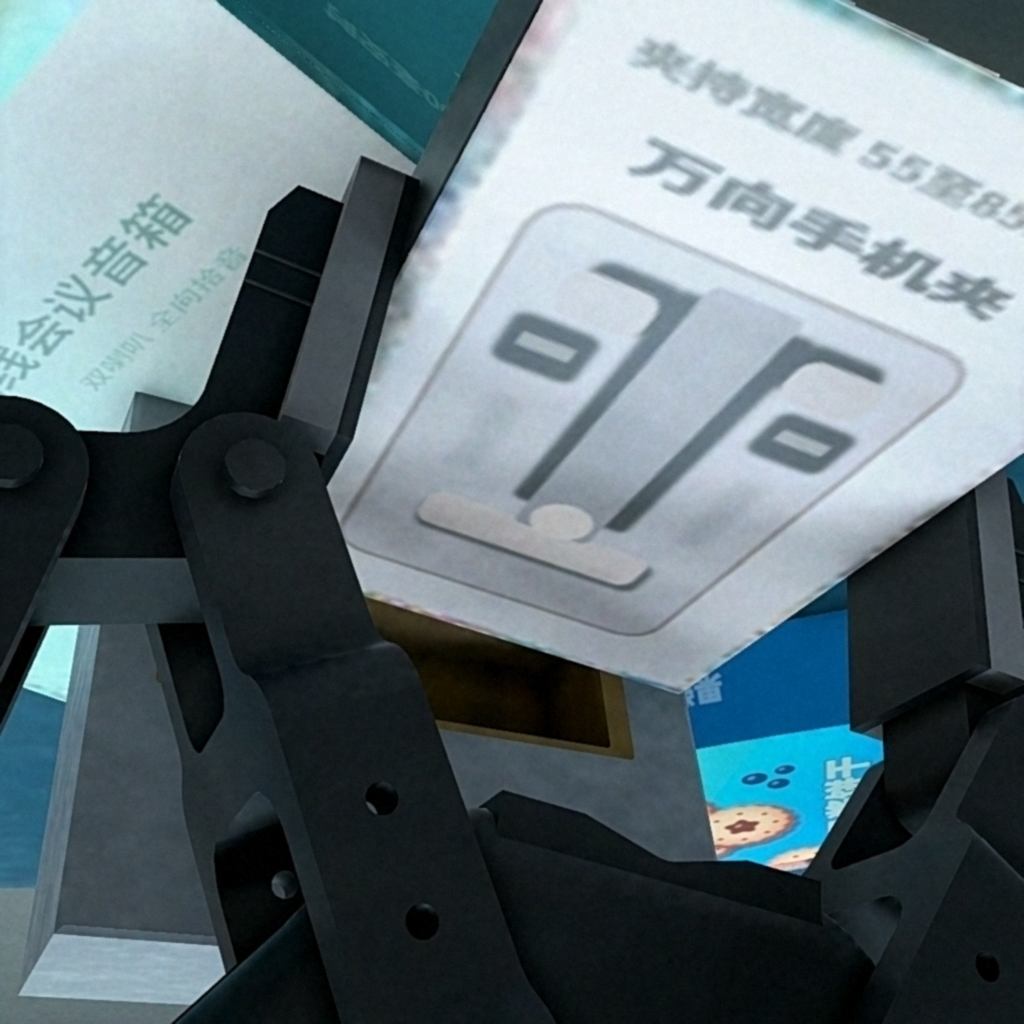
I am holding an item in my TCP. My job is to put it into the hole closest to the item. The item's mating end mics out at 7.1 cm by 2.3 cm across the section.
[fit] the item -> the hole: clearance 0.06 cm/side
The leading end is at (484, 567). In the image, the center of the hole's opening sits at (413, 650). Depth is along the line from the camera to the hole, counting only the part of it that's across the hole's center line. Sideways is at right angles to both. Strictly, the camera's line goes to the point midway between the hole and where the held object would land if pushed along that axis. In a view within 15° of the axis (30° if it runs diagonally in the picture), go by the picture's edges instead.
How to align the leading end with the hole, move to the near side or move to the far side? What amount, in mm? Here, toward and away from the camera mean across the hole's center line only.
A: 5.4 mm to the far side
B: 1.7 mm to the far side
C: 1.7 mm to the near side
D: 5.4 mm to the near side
D
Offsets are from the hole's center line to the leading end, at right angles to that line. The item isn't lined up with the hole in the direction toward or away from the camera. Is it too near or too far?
Too far
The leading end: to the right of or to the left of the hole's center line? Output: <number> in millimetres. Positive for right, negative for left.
0.4
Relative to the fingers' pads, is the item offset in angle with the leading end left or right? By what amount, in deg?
1.3° right
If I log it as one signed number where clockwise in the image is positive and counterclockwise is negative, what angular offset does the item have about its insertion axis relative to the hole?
9.7°
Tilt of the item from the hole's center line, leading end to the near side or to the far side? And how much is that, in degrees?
9.8° to the far side
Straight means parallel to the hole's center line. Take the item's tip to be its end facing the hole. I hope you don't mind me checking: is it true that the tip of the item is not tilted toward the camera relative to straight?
Yes
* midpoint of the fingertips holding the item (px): (661, 337)
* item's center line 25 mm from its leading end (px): (547, 488)
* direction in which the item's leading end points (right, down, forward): [-0.37, 0.48, 0.80]
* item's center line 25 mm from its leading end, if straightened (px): (561, 471)
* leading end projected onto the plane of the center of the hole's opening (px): (431, 632)
